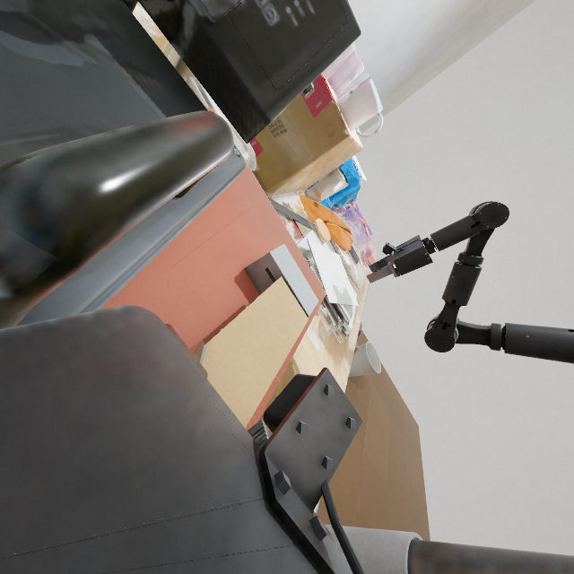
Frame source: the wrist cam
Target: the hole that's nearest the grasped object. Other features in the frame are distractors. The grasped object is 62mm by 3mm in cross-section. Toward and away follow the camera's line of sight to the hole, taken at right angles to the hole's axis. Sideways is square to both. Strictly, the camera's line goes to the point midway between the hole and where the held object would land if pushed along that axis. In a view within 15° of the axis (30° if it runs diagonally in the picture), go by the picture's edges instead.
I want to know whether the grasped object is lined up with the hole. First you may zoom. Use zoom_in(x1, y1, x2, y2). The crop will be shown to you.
zoom_in(170, 230, 350, 410)
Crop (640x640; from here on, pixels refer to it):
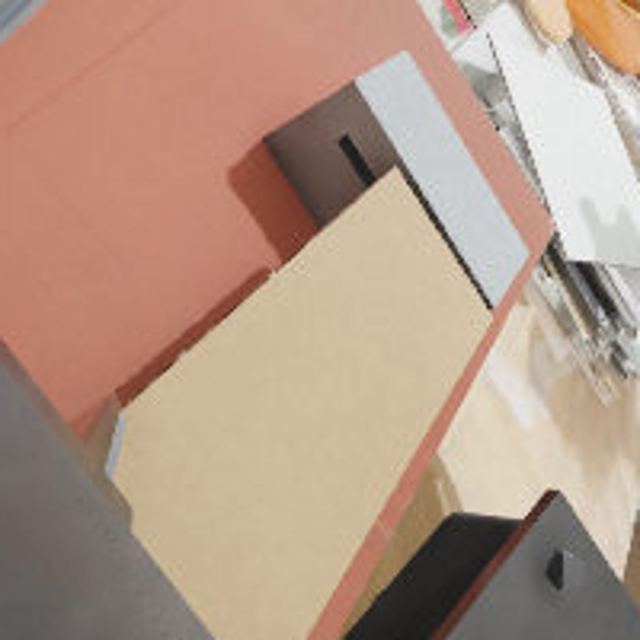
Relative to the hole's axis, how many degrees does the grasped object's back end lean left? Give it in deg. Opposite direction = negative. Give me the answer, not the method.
-1
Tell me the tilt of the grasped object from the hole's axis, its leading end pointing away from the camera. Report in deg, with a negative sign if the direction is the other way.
0
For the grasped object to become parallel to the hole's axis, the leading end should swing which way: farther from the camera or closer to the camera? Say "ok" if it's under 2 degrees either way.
ok
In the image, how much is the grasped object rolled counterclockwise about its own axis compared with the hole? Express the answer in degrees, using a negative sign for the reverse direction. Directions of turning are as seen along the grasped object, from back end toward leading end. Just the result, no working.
1
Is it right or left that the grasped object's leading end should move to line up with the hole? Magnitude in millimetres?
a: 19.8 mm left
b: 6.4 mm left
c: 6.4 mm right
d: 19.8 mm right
a
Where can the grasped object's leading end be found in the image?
(442, 245)
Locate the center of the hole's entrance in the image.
(390, 215)
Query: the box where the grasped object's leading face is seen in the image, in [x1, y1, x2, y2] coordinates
[389, 165, 494, 321]
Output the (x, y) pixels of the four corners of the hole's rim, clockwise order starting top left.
(336, 140), (347, 133), (444, 288), (432, 293)
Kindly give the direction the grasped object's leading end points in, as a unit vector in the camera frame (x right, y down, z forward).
[0.36, -0.37, 0.86]
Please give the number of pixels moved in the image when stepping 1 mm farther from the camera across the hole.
2.4
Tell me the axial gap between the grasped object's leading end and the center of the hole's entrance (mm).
7.3
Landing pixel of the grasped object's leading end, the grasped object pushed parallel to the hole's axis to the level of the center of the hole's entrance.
(449, 236)
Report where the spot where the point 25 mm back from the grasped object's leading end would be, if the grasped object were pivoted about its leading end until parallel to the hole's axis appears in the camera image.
(414, 277)
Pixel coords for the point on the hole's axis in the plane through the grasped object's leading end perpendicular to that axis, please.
(382, 223)
